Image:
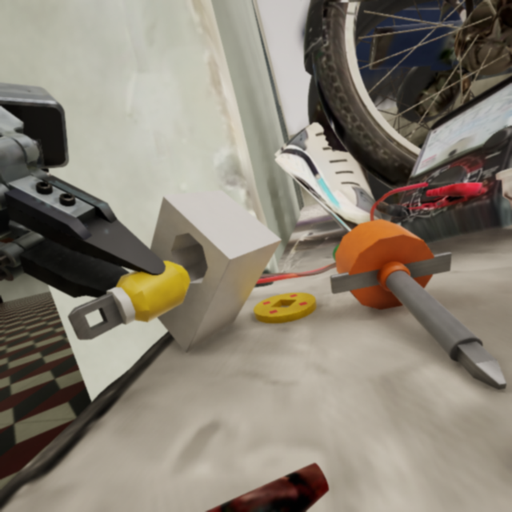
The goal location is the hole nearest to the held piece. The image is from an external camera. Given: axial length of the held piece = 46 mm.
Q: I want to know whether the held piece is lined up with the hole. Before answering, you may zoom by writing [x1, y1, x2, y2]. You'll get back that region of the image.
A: [20, 140, 250, 370]
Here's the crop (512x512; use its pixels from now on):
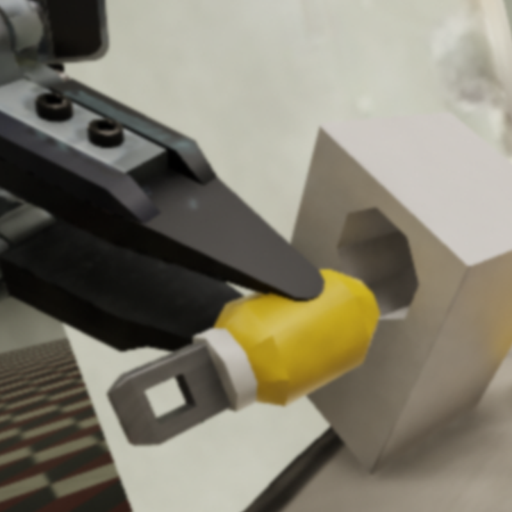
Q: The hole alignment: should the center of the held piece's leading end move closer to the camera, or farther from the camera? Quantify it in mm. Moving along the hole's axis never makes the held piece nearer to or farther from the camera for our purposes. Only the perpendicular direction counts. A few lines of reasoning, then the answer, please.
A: Leading end at [363, 303], hole at [375, 265]
Gap along the axis ≈ 9.4 mm
Pushed straight in, it lands at [397, 290]
Its miss has a component of 12.0 px closer to the camera
Scale that way ≈ 2.81 px/mm
Offset = 12.0 / 2.81 = 4.3 mm
=> farther, 4.3 mm
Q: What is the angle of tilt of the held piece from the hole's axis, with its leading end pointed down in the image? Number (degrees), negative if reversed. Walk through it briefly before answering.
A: Leading end at [363, 303]
30 mm back along its center line: [223, 370]
If it were straight, that would be at [223, 356]
The difference has a component of 13.3 px down in the image
At about 5.8 px/mm, that's 13.3 / 5.8 = 2.3 mm
Its rear end leans asin(2.3 / 30) = 4° that way, so its leading end points up in the image
=> -4
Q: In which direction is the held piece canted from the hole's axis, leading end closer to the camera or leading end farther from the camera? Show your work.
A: If it were straight, the held piece would be seen about 55° from end-on
It's seen about 60° from end-on
Its rear end leans 60 - 55 = 5° farther from the camera, so its leading end points closer to the camera
=> closer
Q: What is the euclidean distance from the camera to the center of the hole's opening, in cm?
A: 14.1 cm
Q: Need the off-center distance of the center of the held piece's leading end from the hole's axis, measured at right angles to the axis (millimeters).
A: 8.1 mm
